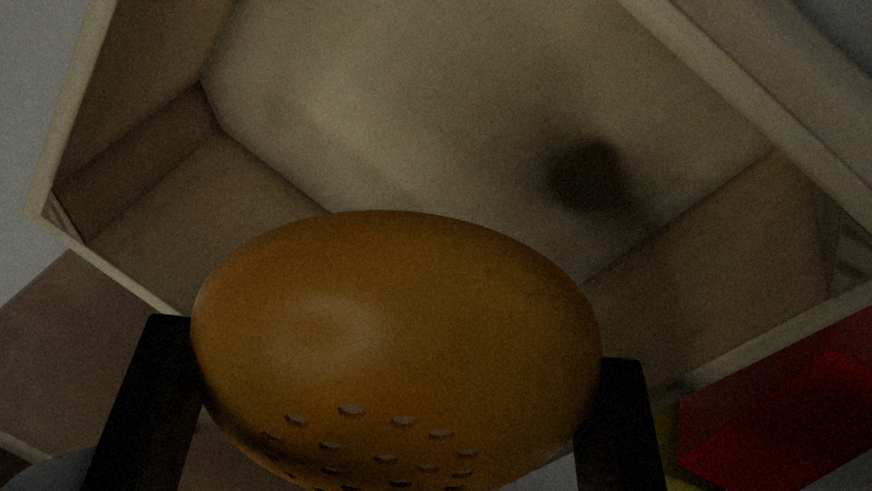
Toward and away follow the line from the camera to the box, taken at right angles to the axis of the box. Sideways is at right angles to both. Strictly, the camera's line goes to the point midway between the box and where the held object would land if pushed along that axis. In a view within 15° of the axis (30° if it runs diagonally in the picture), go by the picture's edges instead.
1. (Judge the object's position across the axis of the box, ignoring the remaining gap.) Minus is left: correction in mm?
-14 mm
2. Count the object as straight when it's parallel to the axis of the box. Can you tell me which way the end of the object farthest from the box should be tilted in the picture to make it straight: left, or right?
Left
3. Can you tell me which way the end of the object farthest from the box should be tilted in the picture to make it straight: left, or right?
Left
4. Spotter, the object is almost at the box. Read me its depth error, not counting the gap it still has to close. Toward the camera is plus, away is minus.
-8 mm
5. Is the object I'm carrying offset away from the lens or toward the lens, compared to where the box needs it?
It's offset away from the lens.
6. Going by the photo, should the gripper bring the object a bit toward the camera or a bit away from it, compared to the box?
A bit toward the camera, 8 mm.
